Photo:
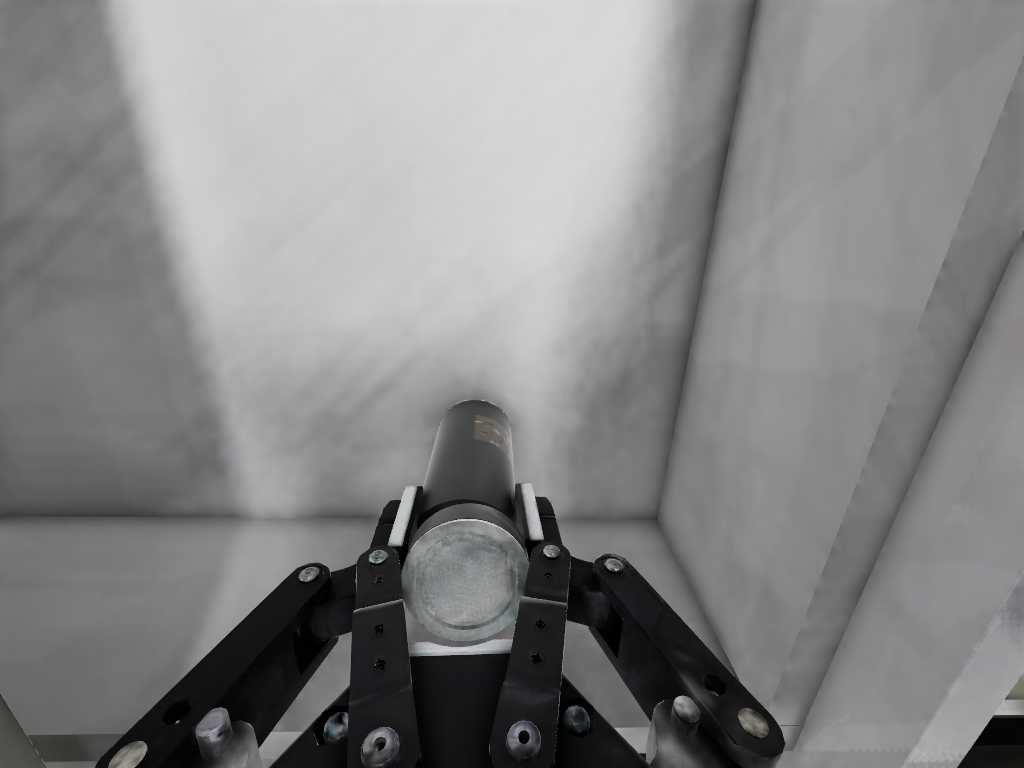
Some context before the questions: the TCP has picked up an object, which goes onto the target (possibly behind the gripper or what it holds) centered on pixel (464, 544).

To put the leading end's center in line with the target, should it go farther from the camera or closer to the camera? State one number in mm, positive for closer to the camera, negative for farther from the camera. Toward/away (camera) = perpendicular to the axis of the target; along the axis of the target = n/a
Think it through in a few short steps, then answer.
Leading end at (468, 560), target at (464, 544)
Gap along the axis ≈ 12.7 mm
Pushed straight on, it lands at (470, 534)
Its miss has a component of 10.2 px closer to the camera
Scale that way ≈ 2.13 px/mm
Offset = 10.2 / 2.13 = 4.8 mm
=> -4.8
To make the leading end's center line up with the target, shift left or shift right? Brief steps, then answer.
Leading end at (468, 560), target at (464, 544)
Gap along the axis ≈ 12.7 mm
Pushed straight on, it lands at (470, 534)
Its miss has a component of 5.1 px right
Scale that way ≈ 2.69 px/mm
Offset = 5.1 / 2.69 = 1.9 mm
=> Left
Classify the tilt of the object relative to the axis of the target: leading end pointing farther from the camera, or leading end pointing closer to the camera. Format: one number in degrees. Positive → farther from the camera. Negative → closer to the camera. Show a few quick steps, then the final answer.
If it were straight, the object would be seen about 44° from end-on
It's seen about 29° from end-on
Its back end leans 44 - 29 = 15° closer to the camera, so its leading end points farther from the camera
=> 15
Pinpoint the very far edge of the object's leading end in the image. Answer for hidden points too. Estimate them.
(462, 615)
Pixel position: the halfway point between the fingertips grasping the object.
(470, 500)
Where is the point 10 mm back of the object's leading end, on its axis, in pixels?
(466, 576)
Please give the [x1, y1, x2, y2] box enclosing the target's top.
[410, 499, 518, 584]
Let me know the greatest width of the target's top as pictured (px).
108 px
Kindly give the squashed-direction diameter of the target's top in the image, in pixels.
84 px
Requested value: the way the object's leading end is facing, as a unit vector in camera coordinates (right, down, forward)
[-0.05, -0.12, 0.99]
